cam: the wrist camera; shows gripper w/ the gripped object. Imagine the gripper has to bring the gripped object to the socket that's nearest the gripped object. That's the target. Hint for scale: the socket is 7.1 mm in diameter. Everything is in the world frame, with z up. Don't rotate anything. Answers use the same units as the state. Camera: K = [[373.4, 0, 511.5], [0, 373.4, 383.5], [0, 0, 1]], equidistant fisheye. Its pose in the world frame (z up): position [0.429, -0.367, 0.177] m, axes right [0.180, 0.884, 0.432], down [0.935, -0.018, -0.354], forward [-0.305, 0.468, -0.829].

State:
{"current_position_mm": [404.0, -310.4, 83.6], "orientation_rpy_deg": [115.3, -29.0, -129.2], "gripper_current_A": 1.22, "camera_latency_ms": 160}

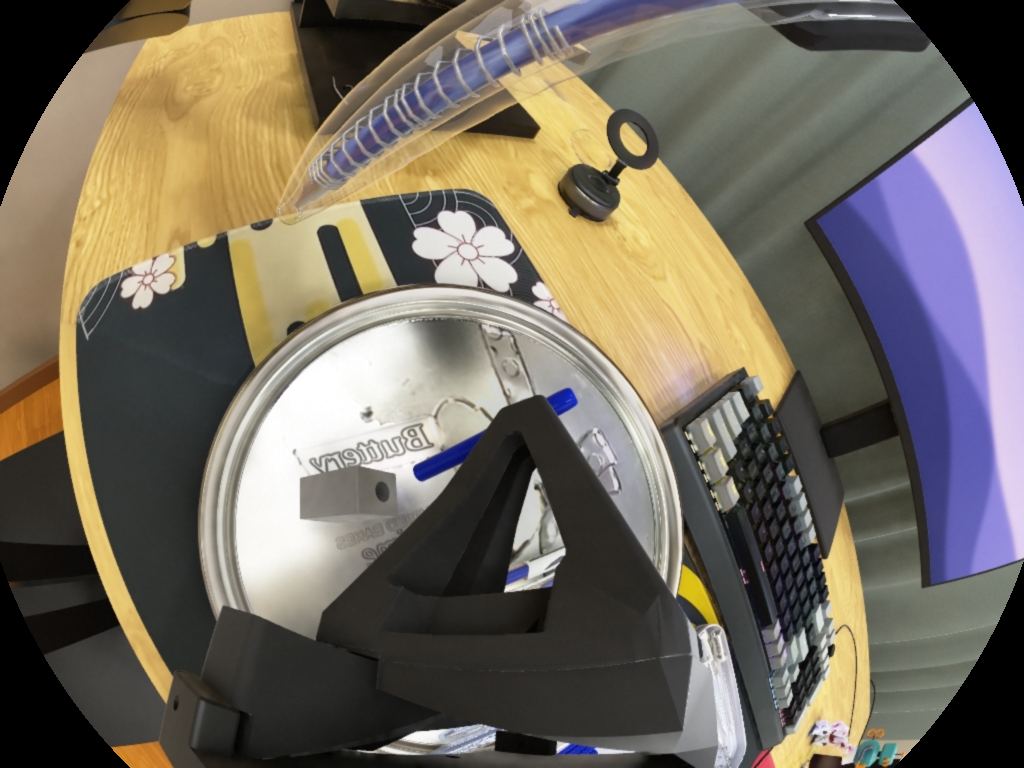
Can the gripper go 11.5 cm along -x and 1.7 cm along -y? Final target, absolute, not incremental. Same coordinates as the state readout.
[289.0, -327.4, 83.6]
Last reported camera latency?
160 ms
